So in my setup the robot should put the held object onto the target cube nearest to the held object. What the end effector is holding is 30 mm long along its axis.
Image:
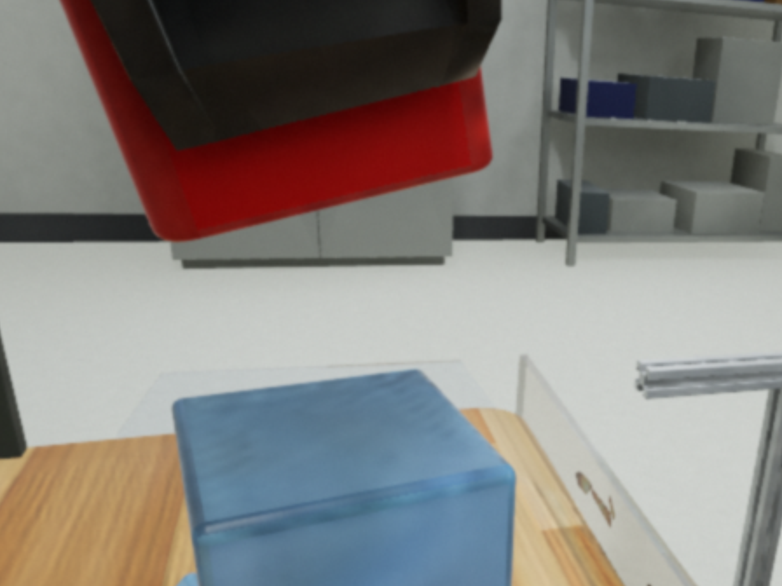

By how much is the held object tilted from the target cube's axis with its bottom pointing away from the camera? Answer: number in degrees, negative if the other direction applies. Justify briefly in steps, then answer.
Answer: If it were straight, the held object would be seen about 83° from end-on
It's seen about 75° from end-on
Its upper end leans 83 - 75 = 8° toward the camera, so its bottom points away from the camera
=> 8
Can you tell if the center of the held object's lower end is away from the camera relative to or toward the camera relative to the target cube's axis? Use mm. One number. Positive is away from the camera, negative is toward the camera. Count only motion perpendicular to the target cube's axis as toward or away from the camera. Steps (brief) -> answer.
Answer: Bottom at x=307, y=165, target cube at x=333, y=429
Gap along the axis ≈ 25.4 mm
Pushed straight on, it lands at x=323, y=404
Its miss has a component of 26.2 px away from the camera
Scale that way ≈ 3.97 px/mm
Offset = 26.2 / 3.97 = 6.6 mm
=> 6.6
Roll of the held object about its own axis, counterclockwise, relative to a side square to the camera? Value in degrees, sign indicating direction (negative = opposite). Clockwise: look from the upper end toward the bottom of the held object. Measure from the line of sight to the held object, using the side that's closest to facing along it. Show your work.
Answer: Across its bottom, its midline runs from x=147, y=200 to x=446, y=135
Square to the camera, that would run from x=147, y=194 to x=452, y=139
So it's rolled about 8° counterclockwise
=> 8
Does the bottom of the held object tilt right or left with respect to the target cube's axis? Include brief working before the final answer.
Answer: Bottom at x=307, y=165
10 mm back along its center line: x=277, y=55
If it were straight, that would be at x=300, y=53
The difference has a component of 22.7 px left
At about 11.72 px/mm, that's 22.7 / 11.72 = 1.9 mm
Its upper end leans asin(1.9 / 10) = 11° that way, so its bottom points right
=> Right
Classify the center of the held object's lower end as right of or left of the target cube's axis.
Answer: Left
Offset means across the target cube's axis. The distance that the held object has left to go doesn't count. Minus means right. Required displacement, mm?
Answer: -0.9 mm
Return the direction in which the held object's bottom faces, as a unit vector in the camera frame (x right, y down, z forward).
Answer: [0.08, 0.83, 0.55]
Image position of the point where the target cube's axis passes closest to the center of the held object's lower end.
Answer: x=318, y=175
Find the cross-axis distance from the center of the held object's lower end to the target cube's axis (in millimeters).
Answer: 6.7 mm
